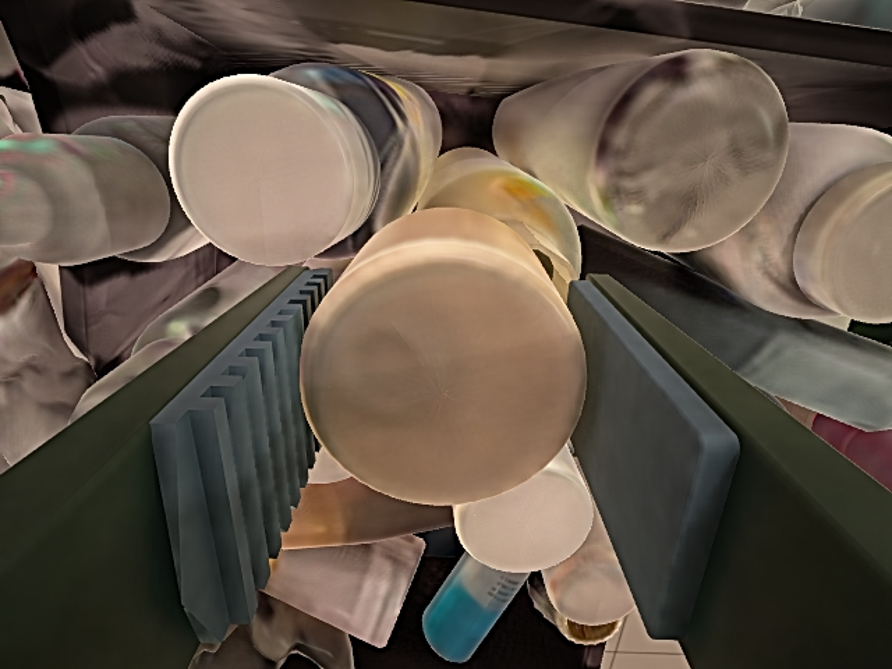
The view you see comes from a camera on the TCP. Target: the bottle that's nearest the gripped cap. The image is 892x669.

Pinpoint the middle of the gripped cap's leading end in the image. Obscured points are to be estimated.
[446, 312]

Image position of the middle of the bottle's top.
[513, 312]

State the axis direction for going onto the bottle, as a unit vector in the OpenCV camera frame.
[-0.01, -0.39, 0.92]

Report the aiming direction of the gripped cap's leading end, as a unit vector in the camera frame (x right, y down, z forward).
[0.00, -0.37, 0.93]

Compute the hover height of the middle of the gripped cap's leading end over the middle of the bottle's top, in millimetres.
20.9 mm

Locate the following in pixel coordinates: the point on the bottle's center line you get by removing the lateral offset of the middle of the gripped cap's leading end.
[528, 349]

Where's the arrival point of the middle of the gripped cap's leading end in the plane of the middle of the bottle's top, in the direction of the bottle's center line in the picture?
[445, 281]

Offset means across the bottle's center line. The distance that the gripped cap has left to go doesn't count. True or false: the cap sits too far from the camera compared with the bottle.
False

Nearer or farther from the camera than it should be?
nearer

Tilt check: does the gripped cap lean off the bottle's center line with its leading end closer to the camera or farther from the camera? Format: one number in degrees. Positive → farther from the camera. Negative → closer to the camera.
+1

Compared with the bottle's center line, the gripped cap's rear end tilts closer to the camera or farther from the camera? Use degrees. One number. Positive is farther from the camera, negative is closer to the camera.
-1

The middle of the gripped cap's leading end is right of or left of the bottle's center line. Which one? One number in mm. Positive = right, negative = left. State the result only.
-13.7

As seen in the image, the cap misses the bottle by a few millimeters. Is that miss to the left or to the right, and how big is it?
To the left, 13.7 mm
